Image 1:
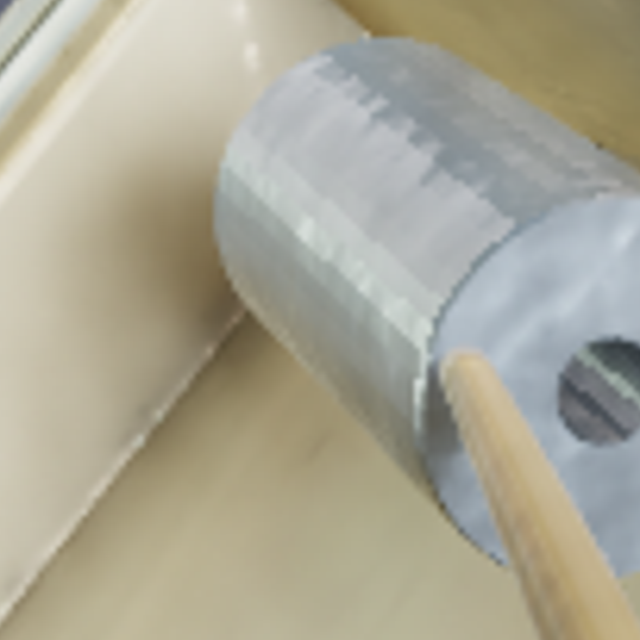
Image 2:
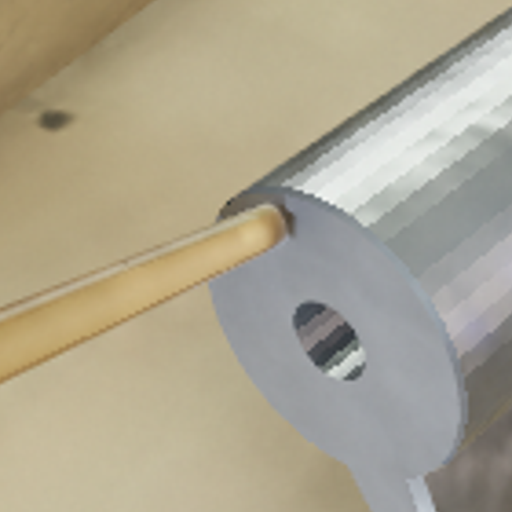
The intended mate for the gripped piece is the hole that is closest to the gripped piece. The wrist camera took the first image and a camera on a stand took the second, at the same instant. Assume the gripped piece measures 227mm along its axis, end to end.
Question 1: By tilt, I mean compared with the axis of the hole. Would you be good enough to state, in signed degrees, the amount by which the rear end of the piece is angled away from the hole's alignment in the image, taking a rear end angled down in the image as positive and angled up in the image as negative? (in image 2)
-10°
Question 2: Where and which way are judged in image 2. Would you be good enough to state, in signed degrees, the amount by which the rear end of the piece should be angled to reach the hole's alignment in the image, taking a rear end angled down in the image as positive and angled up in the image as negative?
+10°
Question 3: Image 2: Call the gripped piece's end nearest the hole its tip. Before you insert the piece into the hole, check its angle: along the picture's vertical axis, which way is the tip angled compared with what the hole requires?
Down
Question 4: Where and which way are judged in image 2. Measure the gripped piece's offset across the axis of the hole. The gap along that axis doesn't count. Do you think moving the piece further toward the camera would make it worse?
Yes
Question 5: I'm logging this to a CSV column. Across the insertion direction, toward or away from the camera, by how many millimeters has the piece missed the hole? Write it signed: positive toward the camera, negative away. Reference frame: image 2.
5
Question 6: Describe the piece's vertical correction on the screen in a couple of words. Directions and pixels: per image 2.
Move it down
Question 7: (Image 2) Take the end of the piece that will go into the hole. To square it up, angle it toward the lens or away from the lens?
Away from the lens
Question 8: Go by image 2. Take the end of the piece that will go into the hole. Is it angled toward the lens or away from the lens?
Toward the lens
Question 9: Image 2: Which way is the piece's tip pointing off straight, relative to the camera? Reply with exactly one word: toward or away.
toward
